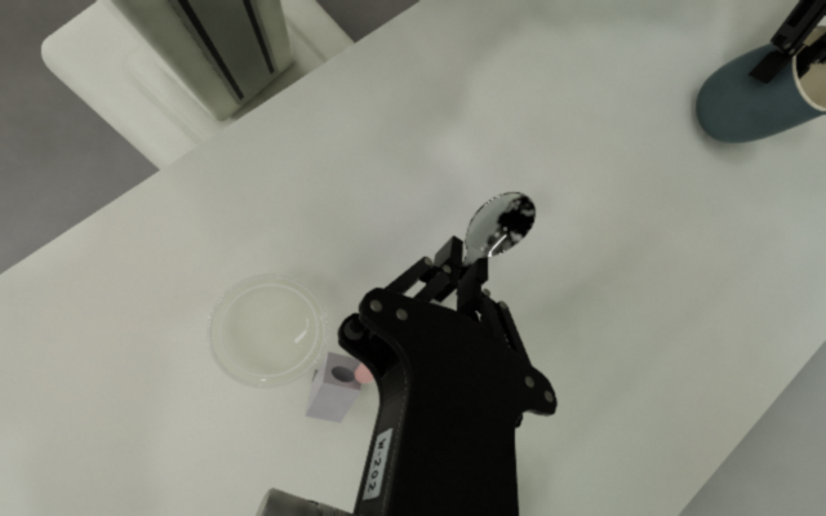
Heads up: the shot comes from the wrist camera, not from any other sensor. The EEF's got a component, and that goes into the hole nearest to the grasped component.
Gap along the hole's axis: 1.7 mm
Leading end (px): (360, 379)
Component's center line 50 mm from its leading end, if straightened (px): (389, 332)
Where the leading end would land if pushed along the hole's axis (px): (359, 381)
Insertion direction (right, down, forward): [-0.44, 0.76, 0.48]
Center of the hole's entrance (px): (343, 374)
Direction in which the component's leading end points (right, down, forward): [-0.53, 0.67, 0.52]
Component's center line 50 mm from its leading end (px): (397, 340)
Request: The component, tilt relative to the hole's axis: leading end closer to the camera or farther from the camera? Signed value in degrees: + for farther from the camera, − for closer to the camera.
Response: 3
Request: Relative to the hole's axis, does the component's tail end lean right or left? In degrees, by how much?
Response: Right, 8°
